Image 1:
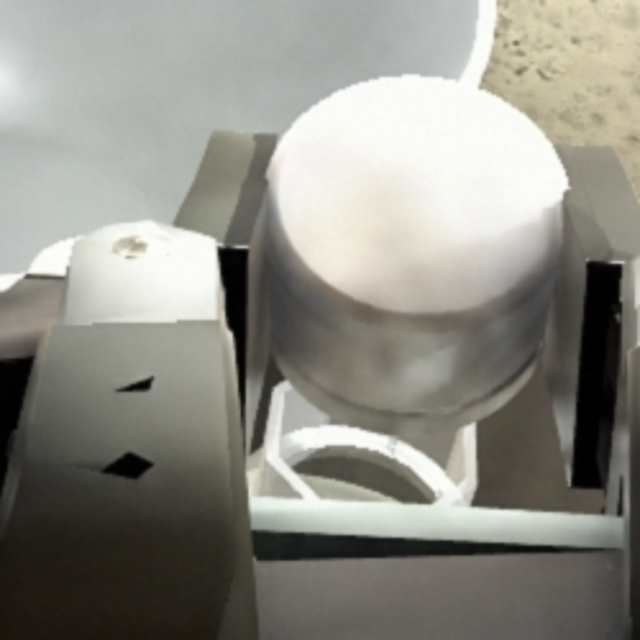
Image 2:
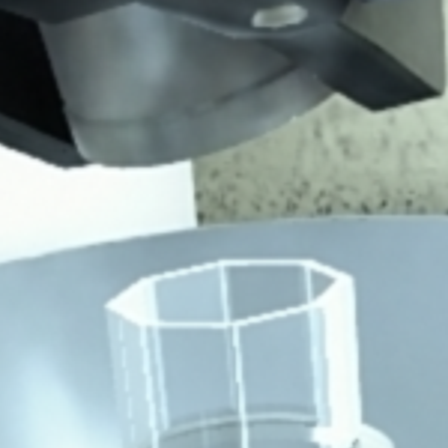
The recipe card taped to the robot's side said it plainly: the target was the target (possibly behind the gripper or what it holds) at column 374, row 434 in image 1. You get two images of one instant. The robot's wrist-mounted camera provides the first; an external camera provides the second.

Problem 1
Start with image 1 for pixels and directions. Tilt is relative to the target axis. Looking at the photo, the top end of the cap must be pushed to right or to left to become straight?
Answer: right
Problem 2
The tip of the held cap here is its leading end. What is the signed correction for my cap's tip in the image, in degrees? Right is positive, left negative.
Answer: -5°
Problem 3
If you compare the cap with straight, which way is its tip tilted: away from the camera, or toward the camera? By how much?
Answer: Away from the camera, 16 degrees
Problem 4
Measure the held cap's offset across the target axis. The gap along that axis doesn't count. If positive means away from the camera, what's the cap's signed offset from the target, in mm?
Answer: +2.1 mm
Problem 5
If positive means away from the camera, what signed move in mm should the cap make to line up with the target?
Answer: -2.1 mm
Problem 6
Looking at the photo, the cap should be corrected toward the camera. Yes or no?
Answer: Yes
